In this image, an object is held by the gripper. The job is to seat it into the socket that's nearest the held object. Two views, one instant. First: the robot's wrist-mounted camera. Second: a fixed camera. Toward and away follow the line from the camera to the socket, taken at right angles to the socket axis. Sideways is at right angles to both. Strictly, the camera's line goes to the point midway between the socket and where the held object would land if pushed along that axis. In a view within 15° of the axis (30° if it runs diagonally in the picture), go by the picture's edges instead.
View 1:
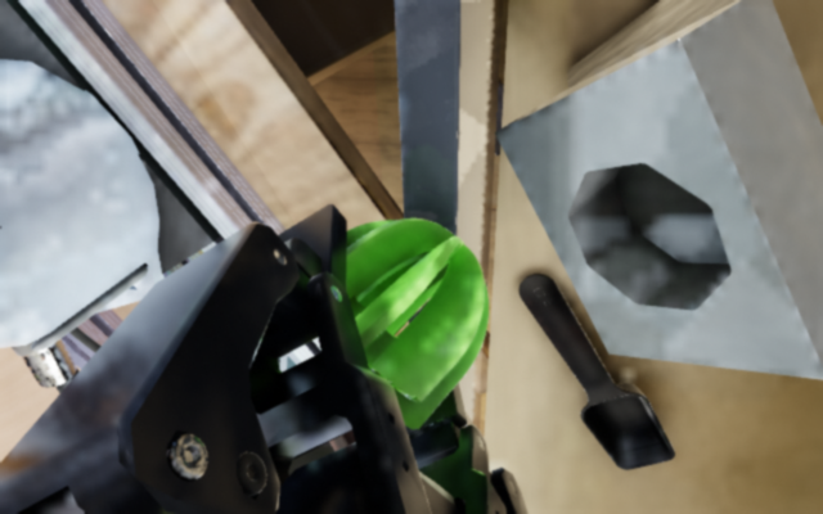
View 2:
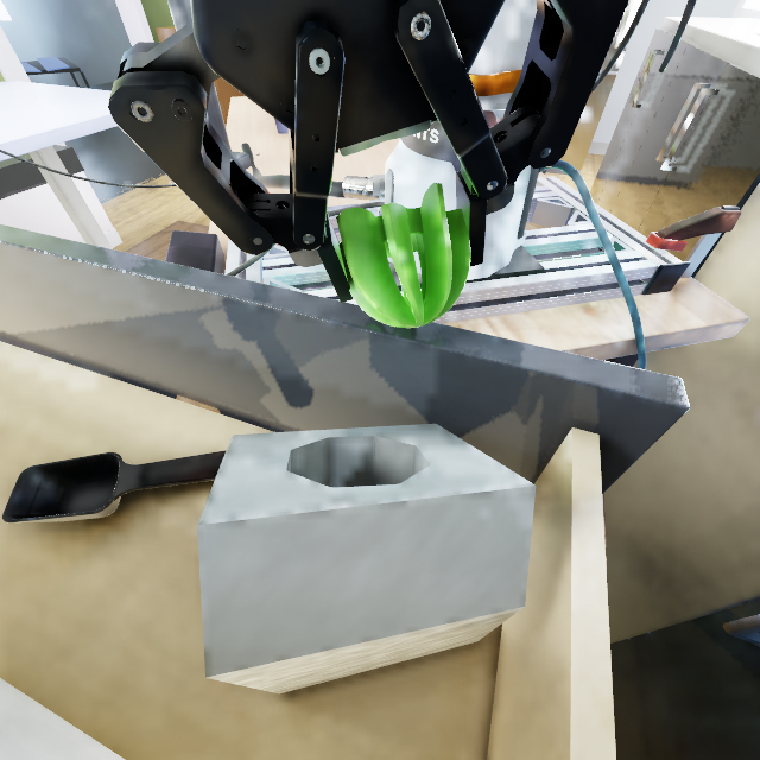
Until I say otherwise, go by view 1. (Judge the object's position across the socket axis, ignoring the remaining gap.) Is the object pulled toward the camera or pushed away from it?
pushed

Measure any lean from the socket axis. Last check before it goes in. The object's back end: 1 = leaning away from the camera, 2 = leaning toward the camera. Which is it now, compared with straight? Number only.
1

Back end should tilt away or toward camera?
toward

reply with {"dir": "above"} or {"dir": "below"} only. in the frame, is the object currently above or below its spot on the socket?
{"dir": "above"}

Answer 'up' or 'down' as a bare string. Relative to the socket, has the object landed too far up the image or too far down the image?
up

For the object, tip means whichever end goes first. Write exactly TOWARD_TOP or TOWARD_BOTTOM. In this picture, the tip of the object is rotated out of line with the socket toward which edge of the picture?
TOWARD_TOP
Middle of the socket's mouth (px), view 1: (639, 240)
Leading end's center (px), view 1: (461, 245)
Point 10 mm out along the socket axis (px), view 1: (623, 254)
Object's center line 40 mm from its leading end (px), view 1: (371, 332)
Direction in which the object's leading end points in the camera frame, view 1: [0.71, -0.67, 0.22]
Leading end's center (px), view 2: (418, 326)
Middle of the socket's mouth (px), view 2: (357, 456)
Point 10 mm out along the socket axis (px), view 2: (358, 433)
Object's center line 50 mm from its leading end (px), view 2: (396, 218)
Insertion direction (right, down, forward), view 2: [-0.02, 0.99, 0.15]
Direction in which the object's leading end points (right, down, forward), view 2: [0.21, 0.98, 0.04]
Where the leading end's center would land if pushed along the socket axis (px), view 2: (414, 440)
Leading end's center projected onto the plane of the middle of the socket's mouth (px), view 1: (567, 170)

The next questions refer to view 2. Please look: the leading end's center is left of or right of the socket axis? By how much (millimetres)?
Right, 25.2 mm

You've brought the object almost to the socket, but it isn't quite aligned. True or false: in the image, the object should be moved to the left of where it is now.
True
